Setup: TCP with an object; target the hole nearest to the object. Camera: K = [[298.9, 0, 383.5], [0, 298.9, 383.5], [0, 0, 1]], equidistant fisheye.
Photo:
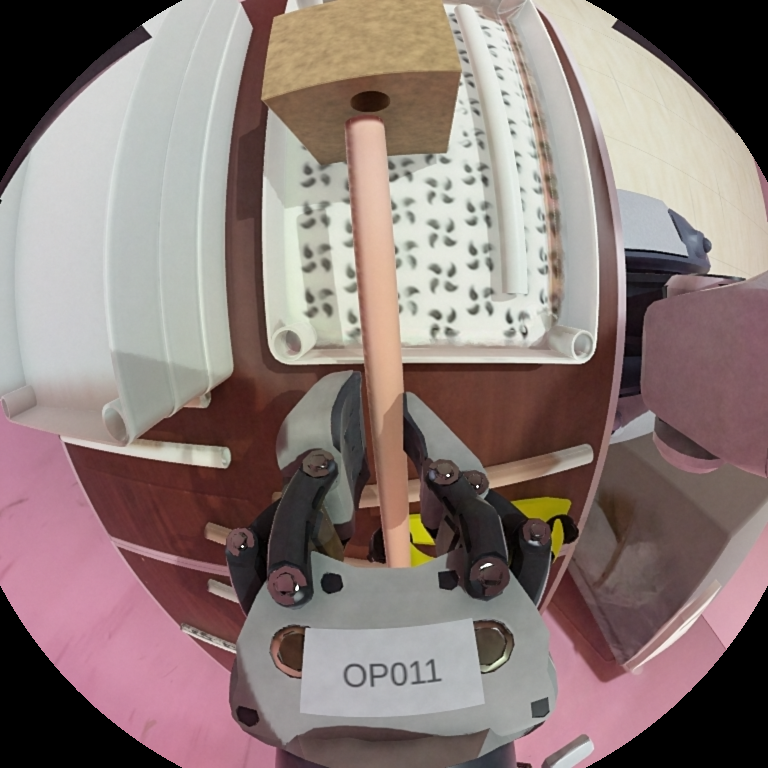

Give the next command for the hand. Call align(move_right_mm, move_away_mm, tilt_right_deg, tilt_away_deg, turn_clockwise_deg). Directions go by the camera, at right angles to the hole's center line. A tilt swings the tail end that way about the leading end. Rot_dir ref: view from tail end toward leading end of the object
align(2.9, -0.3, -1, -5, 0)
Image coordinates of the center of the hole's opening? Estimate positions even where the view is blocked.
[370, 102]
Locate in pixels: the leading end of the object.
[364, 123]
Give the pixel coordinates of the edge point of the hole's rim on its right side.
[390, 101]
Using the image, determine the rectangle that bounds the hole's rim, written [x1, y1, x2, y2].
[349, 90, 390, 112]
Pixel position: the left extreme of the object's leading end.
[344, 125]
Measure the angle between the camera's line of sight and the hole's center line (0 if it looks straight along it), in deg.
52.4
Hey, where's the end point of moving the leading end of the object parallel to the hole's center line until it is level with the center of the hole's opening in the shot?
[362, 102]
